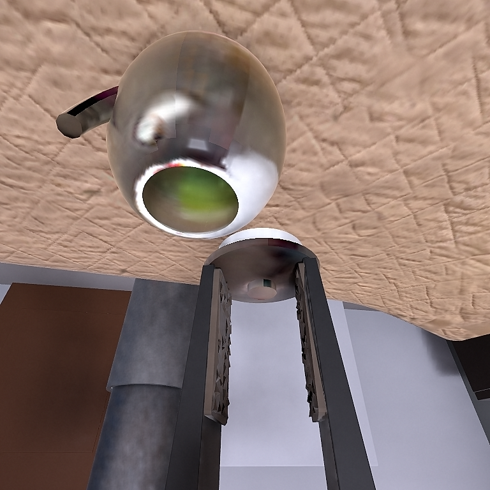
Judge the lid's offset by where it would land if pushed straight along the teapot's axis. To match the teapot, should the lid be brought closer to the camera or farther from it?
Closer

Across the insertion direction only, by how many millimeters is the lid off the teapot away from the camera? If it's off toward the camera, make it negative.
+9 mm

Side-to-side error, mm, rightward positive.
30 mm

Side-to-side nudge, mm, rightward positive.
-30 mm
